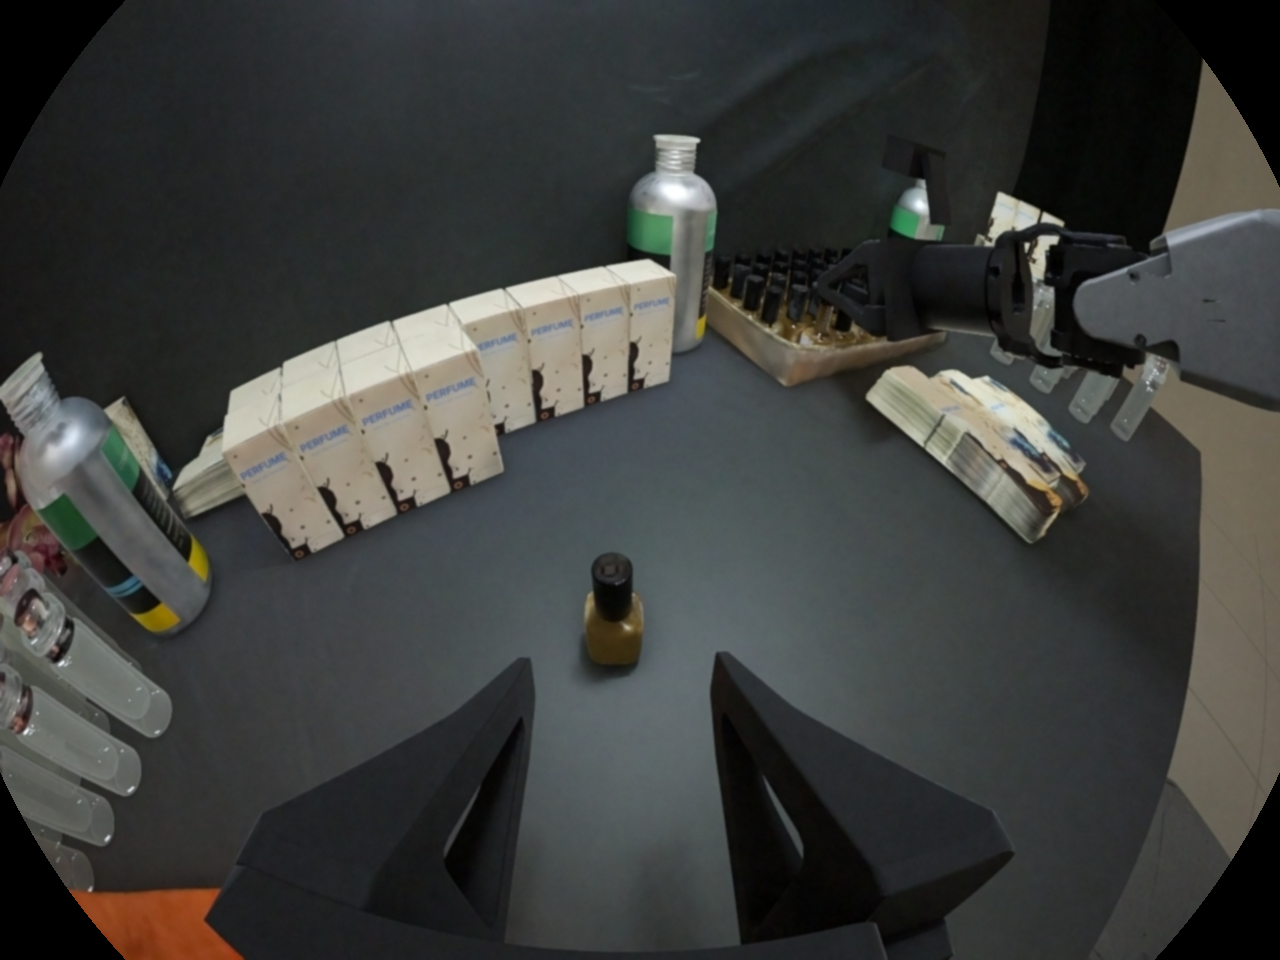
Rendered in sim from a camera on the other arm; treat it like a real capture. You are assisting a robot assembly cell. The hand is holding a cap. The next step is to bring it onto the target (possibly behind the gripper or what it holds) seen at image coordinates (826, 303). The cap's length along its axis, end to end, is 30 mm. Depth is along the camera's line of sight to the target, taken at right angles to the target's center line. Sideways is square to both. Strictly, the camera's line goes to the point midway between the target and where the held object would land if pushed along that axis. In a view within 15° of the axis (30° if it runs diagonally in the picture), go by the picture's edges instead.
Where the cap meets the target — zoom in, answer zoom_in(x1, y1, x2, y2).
zoom_in(780, 240, 880, 340)
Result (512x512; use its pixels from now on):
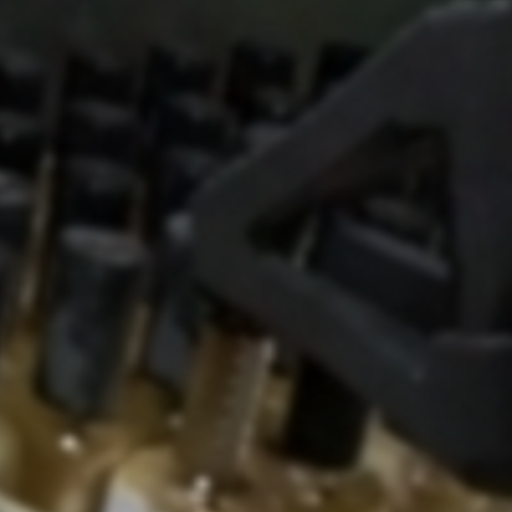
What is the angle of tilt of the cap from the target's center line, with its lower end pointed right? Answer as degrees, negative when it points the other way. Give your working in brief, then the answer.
Lower end at (232, 300)
10 mm back along its center line: (252, 249)
If it were straight, that would be at (245, 245)
The difference has a component of 7.2 px right
At about 6.23 px/mm, that's 7.2 / 6.23 = 1.2 mm
Its top leans asin(1.2 / 10) = 7° that way, so its lower end points left
Final answer: -7
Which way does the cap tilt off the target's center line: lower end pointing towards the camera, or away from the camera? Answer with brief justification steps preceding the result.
If it were straight, the cap would be seen about 69° from end-on
It's seen about 64° from end-on
Its top leans 69 - 64 = 5° towards the camera, so its lower end points away from the camera
Final answer: Away
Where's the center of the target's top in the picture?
(239, 326)
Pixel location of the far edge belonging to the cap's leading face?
(238, 281)
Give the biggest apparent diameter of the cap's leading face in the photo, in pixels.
98 px
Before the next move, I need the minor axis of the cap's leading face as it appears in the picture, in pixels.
41 px
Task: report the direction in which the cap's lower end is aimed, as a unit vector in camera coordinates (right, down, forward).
[-0.10, 0.60, 0.79]
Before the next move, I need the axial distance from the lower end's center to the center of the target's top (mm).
3.5 mm
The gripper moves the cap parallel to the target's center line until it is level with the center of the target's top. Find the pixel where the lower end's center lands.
(228, 319)
